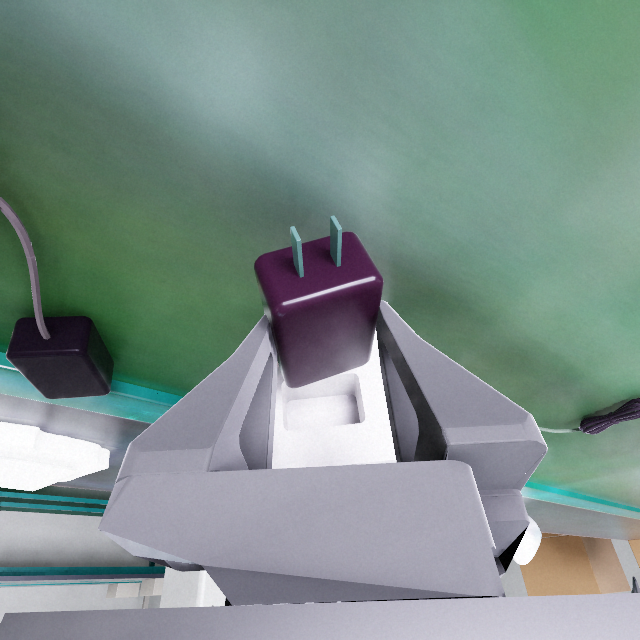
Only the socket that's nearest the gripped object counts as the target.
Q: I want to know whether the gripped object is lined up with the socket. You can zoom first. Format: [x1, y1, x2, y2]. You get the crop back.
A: [180, 130, 490, 440]
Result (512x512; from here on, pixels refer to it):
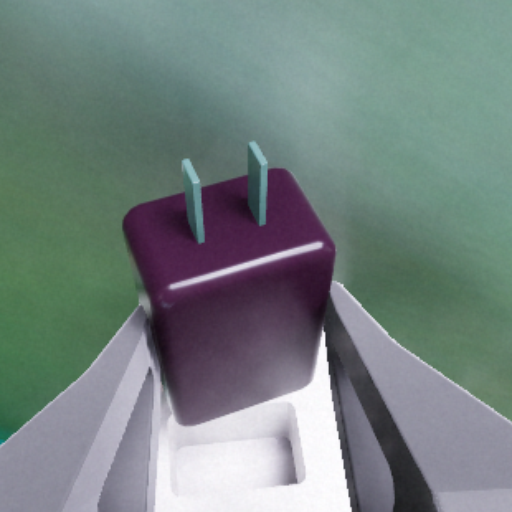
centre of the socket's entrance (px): [235, 447]
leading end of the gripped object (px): [232, 371]
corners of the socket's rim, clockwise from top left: [167, 413], [294, 400], [308, 483], [171, 497]
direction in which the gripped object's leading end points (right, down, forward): [0.02, 0.56, 0.83]
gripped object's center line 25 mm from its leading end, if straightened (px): [229, 320]
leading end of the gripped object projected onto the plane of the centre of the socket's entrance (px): [234, 415]
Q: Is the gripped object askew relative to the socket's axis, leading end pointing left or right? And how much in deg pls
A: 1° left
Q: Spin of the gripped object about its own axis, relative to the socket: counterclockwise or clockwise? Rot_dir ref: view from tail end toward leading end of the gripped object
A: counterclockwise
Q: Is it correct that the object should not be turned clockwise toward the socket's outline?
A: No
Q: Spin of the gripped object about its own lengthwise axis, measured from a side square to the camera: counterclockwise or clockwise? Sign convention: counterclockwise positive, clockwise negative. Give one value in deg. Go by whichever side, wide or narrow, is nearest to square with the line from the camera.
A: 18
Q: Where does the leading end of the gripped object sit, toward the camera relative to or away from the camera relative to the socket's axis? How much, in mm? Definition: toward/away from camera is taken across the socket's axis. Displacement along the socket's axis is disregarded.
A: 10.5 mm away
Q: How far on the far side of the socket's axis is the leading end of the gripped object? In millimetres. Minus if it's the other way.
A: 10.5
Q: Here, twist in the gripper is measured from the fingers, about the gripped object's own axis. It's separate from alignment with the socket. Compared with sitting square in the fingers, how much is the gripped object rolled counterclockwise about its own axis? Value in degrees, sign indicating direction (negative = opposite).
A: 18
